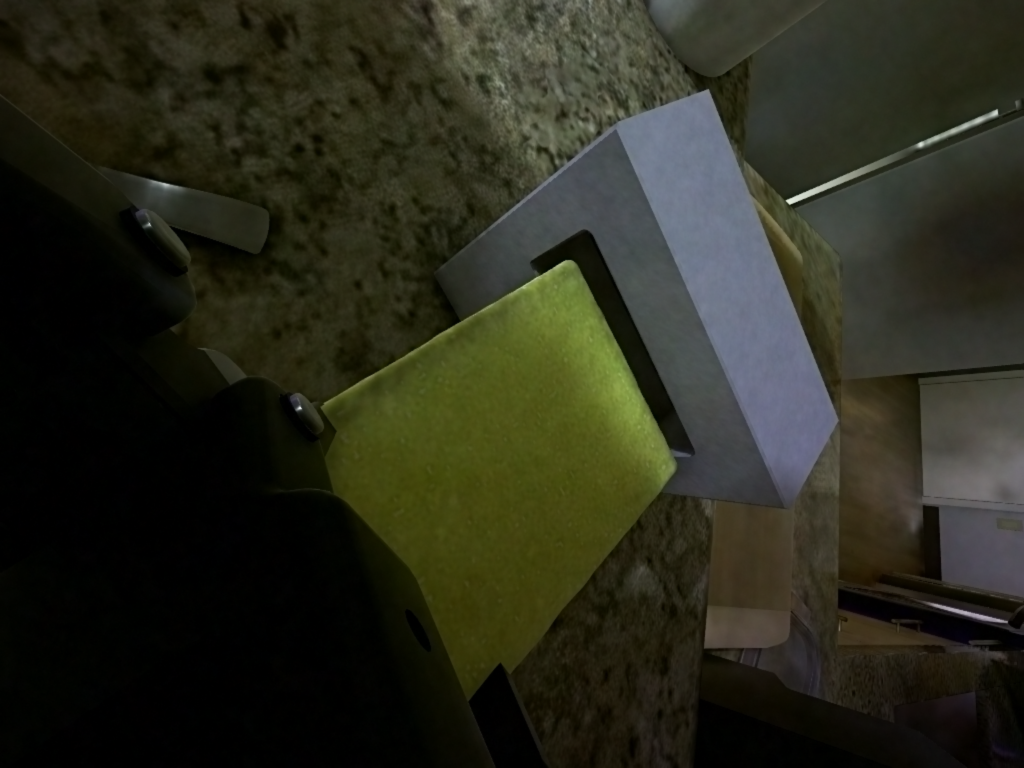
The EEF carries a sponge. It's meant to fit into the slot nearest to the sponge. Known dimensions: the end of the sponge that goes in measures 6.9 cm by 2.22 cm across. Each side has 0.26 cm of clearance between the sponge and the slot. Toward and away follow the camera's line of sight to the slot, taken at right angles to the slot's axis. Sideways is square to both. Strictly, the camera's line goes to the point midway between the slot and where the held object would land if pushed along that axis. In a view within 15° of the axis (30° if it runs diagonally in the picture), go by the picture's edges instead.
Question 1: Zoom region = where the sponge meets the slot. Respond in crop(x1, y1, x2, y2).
crop(190, 40, 760, 610)
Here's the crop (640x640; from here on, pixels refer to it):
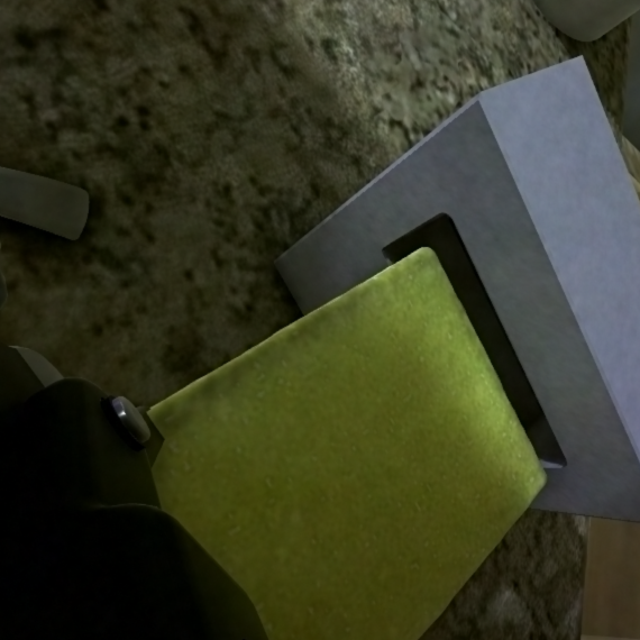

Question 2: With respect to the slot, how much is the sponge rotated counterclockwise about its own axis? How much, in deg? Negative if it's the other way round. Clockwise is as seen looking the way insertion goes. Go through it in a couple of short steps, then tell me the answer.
Across its leading end, its midline runs from (405, 257) to (521, 475)
Matched to the slot, that would run from (407, 256) to (519, 475)
So it's rolled about 1° counterclockwise
=> 1

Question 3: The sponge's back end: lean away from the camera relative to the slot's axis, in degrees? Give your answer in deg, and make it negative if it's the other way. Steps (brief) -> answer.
Leading end at (466, 372)
50 mm back along its center line: (330, 489)
If it were straight, that would be at (330, 488)
The difference has a component of 0.5 px away from the camera
At about 1.67 px/mm, that's 0.5 / 1.67 = 0.3 mm
Its back end leans asin(0.3 / 50) = 0° that way
=> 0

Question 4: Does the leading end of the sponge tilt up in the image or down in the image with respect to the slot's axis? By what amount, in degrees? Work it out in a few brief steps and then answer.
Leading end at (466, 372)
50 mm back along its center line: (330, 489)
If it were straight, that would be at (330, 488)
The difference has a component of 0.9 px down in the image
At about 4.71 px/mm, that's 0.9 / 4.71 = 0.2 mm
Its back end leans asin(0.2 / 50) = 0° that way
=> 0°
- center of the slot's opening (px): (473, 355)
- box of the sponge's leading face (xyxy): [381, 241, 555, 477]
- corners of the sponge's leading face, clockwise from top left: (381, 271), (433, 241), (555, 477), (492, 474)
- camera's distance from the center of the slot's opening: 13.7 cm
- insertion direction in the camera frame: [0.69, -0.51, 0.51]
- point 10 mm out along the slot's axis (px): (451, 373)
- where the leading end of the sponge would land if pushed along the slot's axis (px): (478, 361)
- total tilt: 0°
